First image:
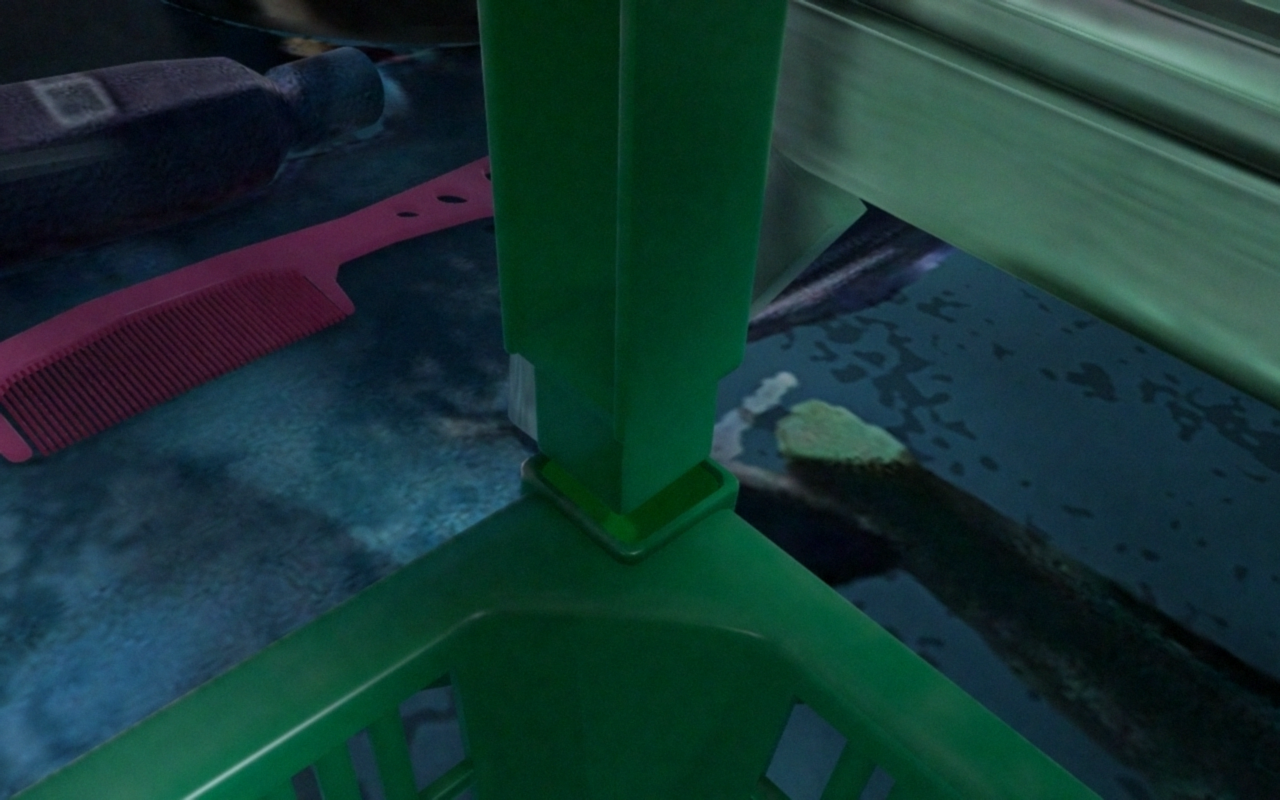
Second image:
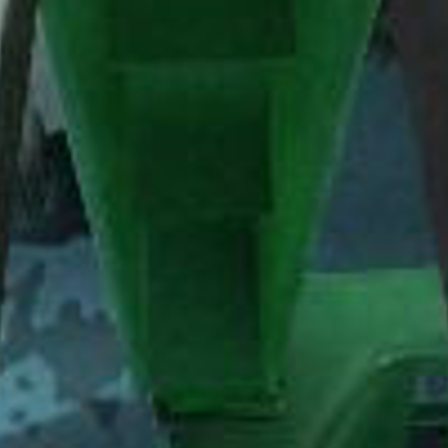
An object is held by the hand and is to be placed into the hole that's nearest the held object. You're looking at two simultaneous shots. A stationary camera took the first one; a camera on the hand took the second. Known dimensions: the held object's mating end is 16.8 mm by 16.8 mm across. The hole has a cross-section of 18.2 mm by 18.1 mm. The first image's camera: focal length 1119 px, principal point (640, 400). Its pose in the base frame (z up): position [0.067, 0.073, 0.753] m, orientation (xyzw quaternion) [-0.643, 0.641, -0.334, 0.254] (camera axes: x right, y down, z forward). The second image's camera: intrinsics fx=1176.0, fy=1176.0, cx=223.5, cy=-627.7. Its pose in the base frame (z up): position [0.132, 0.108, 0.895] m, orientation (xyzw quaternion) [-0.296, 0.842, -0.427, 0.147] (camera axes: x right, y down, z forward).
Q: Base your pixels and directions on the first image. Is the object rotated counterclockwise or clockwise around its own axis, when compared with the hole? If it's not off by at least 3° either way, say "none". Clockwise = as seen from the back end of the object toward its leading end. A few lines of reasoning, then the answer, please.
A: Across its leading end, its midline runs from (575, 486) to (670, 422)
Matched to the hole, that would run from (576, 486) to (669, 421)
So it's rolled about 1° clockwise
Answer: none
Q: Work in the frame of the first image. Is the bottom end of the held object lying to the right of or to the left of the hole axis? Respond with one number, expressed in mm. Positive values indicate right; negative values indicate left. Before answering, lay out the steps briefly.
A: Leading end at (624, 453), hole at (631, 472)
Gap along the axis ≈ 1.5 mm
Pushed straight in, it lands at (623, 461)
Its miss has a component of 9.7 px left
Scale that way ≈ 7.68 px/mm
Offset = 9.7 / 7.68 = 1.3 mm
Answer: -1.3
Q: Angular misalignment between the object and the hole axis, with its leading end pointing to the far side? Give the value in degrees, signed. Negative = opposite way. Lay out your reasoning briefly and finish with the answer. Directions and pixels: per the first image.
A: If it were straight, the object would be seen about 47° from end-on
It's seen about 42° from end-on
Its back end leans 47 - 42 = 5° to the near side, so its leading end points to the far side
Answer: 5
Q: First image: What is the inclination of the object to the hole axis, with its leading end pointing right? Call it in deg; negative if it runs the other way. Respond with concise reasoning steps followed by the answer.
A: Leading end at (624, 453)
50 mm back along its center line: (633, 110)
If it were straight, that would be at (670, 94)
The difference has a component of 34.7 px left
At about 10.02 px/mm, that's 34.7 / 10.02 = 3.5 mm
Its back end leans asin(3.5 / 50) = 4° that way, so its leading end points right
Answer: 4
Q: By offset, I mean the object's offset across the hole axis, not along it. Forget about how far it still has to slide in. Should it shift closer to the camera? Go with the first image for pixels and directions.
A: Yes
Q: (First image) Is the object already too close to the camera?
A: No
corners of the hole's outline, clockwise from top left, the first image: (532, 464), (633, 407), (729, 480), (629, 546)
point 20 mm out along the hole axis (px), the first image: (648, 351)
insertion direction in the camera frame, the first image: [-0.10, 0.76, 0.65]
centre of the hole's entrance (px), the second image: (216, 335)
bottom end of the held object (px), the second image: (203, 329)
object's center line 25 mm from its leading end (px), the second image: (203, 297)
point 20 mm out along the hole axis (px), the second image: (217, 294)
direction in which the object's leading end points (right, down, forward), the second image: [-0.01, 0.74, 0.67]
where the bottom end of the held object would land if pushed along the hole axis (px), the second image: (203, 332)
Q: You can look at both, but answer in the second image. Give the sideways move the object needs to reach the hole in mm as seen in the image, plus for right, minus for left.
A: +2.2 mm
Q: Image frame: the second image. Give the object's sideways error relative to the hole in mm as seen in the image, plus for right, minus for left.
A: -2.2 mm
